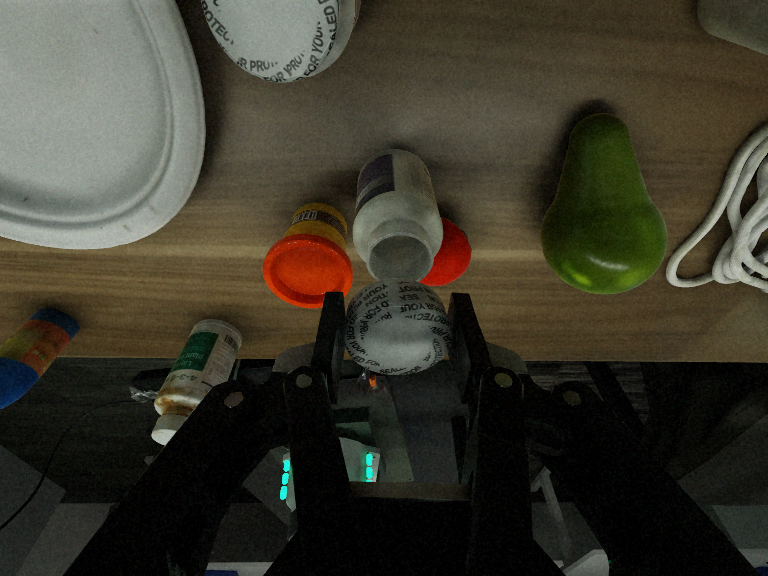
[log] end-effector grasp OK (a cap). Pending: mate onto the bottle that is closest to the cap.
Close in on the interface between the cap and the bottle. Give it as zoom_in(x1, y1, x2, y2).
zoom_in(270, 170, 480, 380)
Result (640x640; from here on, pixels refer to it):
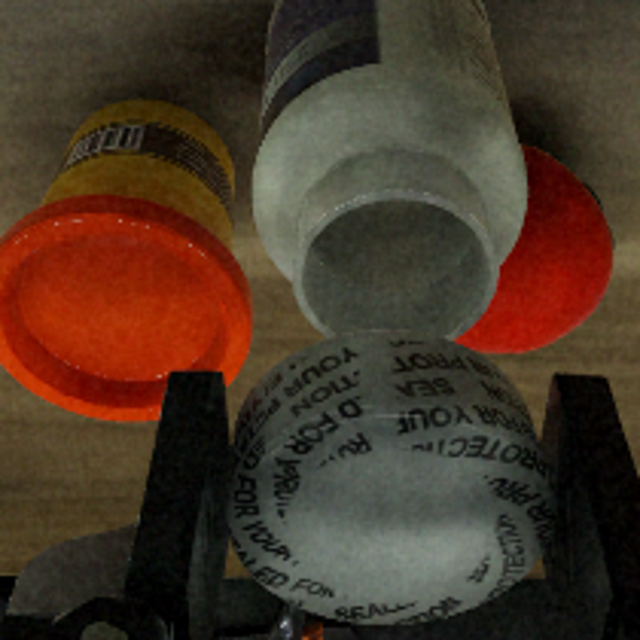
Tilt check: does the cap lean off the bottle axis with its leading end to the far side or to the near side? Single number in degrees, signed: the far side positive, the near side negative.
+1
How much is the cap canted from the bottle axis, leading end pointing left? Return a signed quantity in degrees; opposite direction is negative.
+1
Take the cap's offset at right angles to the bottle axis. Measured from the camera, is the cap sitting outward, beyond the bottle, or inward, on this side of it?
Outward
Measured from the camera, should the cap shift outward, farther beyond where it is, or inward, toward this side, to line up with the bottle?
Inward
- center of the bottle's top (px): (395, 279)
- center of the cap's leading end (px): (379, 434)
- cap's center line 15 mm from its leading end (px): (386, 520)
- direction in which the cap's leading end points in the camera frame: [-0.03, -0.64, 0.76]
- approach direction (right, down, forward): [-0.01, -0.66, 0.75]
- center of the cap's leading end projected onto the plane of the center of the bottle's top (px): (373, 291)
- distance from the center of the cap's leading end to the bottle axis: 4.1 mm
